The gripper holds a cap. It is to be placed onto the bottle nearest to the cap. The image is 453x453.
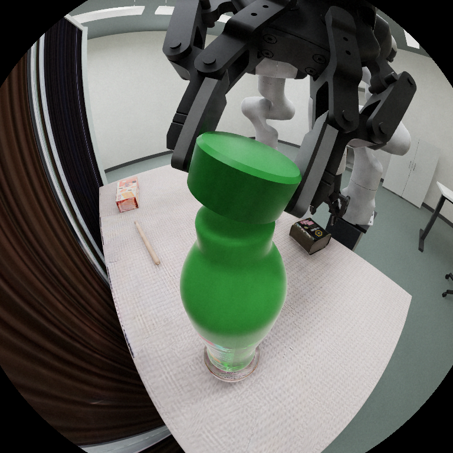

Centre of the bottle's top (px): (235, 214)
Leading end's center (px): (237, 189)
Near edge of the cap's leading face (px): (235, 220)
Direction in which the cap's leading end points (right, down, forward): [-0.29, 0.71, 0.64]
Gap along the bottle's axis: 10 mm
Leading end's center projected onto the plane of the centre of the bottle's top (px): (236, 210)
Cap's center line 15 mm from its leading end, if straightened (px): (237, 152)
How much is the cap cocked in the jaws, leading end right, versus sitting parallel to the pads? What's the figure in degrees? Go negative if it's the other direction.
0
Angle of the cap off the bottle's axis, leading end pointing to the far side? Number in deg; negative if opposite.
3
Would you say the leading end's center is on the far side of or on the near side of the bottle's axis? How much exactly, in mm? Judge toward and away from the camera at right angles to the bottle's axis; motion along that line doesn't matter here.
Far side, 3 mm
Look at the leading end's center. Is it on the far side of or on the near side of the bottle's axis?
Far side
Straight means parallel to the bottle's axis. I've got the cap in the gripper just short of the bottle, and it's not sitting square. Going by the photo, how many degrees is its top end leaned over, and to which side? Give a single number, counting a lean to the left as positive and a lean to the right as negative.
-18°
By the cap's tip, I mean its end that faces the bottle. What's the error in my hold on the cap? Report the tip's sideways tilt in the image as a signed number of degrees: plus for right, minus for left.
-18°
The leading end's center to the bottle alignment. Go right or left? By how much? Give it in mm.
Left, 1 mm
